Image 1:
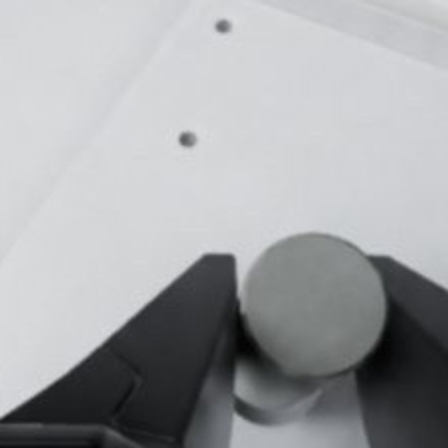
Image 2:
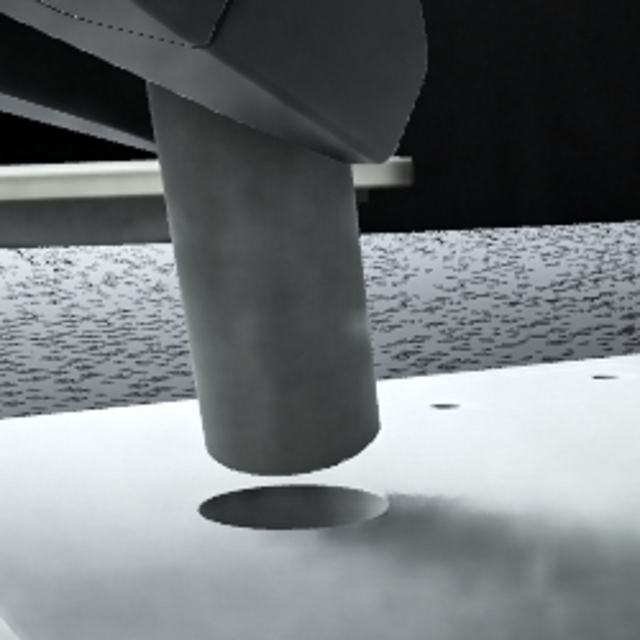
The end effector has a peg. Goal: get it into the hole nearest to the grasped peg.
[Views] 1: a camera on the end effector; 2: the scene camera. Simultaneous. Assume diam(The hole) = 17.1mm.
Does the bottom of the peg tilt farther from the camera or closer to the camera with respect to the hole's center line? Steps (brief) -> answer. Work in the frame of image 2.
If it were straight, the peg would be seen about 79° from end-on
It's seen about 64° from end-on
Its rear end leans 79 - 64 = 15° closer to the camera, so its bottom points farther from the camera
So: farther
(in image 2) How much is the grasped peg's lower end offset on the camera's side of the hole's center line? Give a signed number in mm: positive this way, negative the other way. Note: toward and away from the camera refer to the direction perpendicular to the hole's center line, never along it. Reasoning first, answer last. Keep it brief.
Image 2: bottom at (293, 437), hole at (293, 504)
Image 1: bottom at (270, 361), hole at (271, 377)
Let g be the gap along the axis, d the offset away from image 2's camera, and s the offset to the right in image 2
s ≈ 0.2 mm
In image 2 it looks 6.1 mm out along the axis: 0.97 g + 0.24 d = 6.1
In image 1 it looks -0.2 mm across the axis (right is positive): -0.66 d + 0.75 s = -0.2
Solving: g = 6.2 mm, d = 0.5 mm
So: -0.5
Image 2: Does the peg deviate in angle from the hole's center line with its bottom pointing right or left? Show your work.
Bottom at (293, 437)
20 mm back along its center line: (264, 230)
If it were straight, that would be at (286, 218)
The difference has a component of 21.7 px left
At about 11.37 px/mm, that's 21.7 / 11.37 = 1.9 mm
Its rear end leans asin(1.9 / 20) = 5° that way, so its bottom points right
So: right
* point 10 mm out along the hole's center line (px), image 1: (272, 355)
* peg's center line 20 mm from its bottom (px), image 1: (284, 343)
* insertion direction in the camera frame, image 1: [0.04, 0.42, 0.90]
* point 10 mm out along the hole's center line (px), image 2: (289, 397)
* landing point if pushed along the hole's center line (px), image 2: (295, 503)
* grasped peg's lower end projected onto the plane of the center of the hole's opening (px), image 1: (270, 374)
